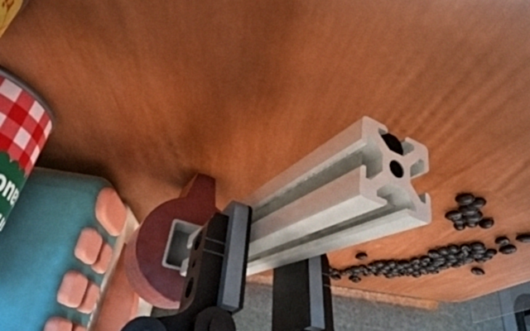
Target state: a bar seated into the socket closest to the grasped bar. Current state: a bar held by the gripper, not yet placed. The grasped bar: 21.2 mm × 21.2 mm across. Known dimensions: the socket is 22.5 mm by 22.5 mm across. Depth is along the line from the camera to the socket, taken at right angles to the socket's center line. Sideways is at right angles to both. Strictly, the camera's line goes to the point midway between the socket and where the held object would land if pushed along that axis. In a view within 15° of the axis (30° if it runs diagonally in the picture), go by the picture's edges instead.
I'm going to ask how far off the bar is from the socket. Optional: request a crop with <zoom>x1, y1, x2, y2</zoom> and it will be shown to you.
<zoom>110, 180, 260, 330</zoom>
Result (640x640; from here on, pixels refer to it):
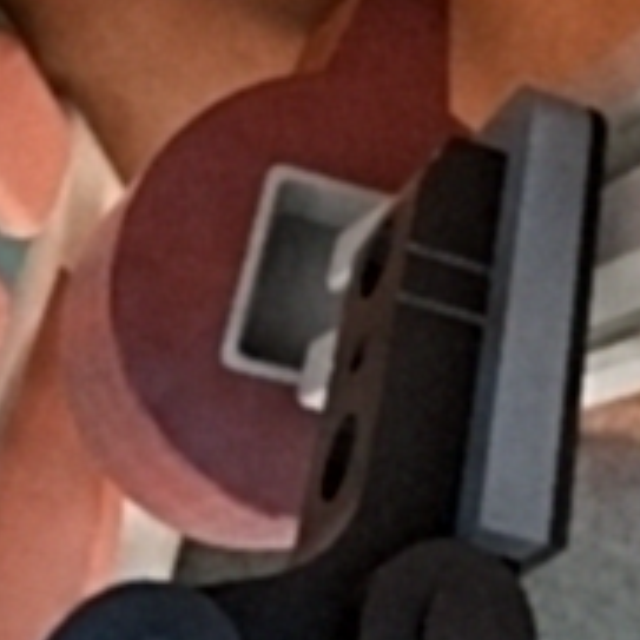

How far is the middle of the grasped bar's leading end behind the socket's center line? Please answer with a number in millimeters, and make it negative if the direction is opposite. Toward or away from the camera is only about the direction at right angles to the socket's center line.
1.6

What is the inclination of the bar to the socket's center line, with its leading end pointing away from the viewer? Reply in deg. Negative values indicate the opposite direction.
1

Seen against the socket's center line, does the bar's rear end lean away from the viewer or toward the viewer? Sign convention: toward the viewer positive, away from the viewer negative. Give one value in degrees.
1
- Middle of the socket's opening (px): [345, 286]
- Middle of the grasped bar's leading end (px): [402, 336]
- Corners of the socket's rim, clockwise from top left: [279, 175], [446, 224], [411, 399], [233, 355]
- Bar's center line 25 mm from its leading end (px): [479, 299]
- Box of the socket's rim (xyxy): [233, 175, 446, 399]
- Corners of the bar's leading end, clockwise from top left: [341, 227], [499, 275], [463, 446], [295, 402]
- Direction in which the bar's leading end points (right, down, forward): [-0.47, 0.36, 0.81]
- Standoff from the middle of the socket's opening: 4.5 mm
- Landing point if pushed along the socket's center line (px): [389, 342]
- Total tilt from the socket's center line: 2 degrees
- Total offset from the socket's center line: 8.7 mm
